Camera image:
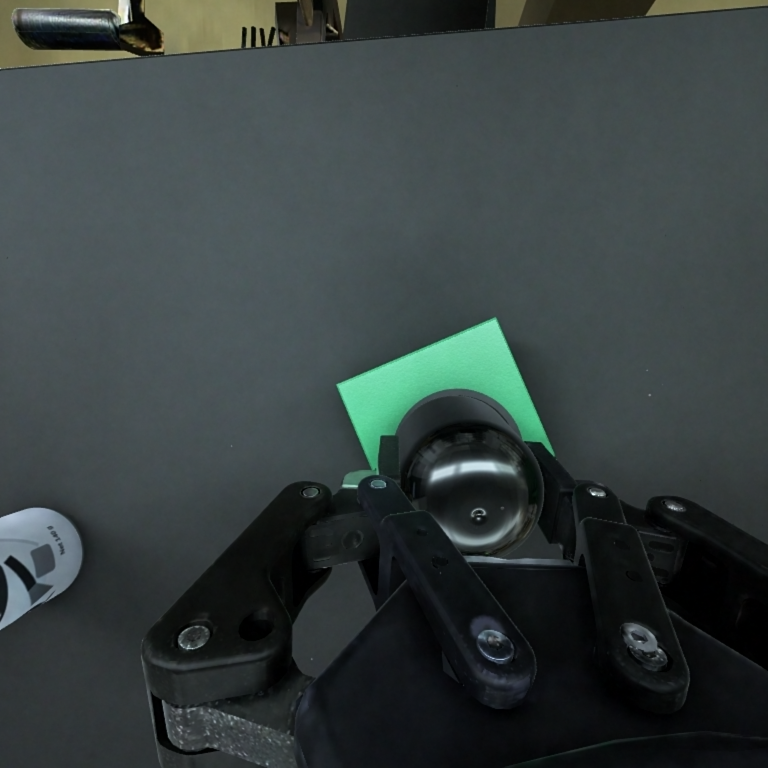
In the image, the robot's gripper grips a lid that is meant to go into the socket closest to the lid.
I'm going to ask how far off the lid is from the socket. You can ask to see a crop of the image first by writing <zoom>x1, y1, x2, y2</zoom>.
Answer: <zoom>310, 320, 540, 550</zoom>
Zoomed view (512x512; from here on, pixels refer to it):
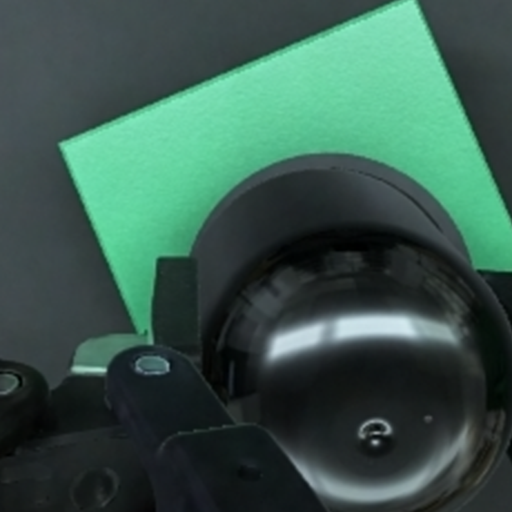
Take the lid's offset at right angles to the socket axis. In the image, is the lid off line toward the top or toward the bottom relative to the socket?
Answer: Toward the top
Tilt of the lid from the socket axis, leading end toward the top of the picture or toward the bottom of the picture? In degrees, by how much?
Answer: 13° up
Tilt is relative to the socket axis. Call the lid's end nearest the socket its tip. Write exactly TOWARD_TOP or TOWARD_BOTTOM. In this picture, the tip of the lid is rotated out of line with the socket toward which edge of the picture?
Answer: TOWARD_TOP
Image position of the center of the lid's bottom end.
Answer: [317, 297]
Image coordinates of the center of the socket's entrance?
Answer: [328, 298]
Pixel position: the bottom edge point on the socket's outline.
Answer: [329, 429]
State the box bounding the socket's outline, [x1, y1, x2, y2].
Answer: [198, 168, 460, 429]
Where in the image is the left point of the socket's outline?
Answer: [197, 298]
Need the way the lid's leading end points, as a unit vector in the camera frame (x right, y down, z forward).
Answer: [0.01, -0.21, 0.98]
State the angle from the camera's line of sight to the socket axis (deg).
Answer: 12
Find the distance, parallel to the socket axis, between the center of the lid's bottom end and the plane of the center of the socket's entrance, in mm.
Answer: Unclear when looking along the axis: roughly 0 to 8 mm. A side view would help.
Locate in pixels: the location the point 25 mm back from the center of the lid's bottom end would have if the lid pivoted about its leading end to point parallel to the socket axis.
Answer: [337, 321]
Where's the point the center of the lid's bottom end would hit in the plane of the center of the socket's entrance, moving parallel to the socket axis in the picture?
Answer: [313, 292]
